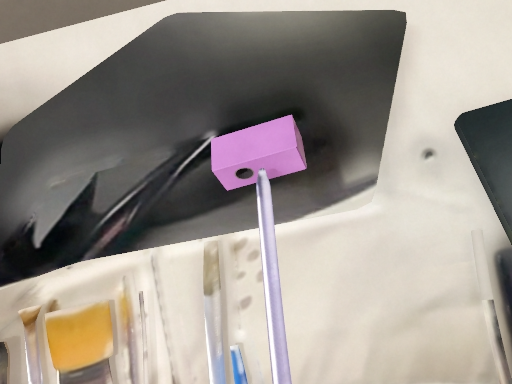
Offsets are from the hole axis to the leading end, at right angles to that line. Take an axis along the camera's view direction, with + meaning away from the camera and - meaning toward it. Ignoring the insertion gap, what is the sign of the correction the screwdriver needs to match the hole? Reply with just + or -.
+

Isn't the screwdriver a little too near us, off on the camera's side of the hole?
Yes

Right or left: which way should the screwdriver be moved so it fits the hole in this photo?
left
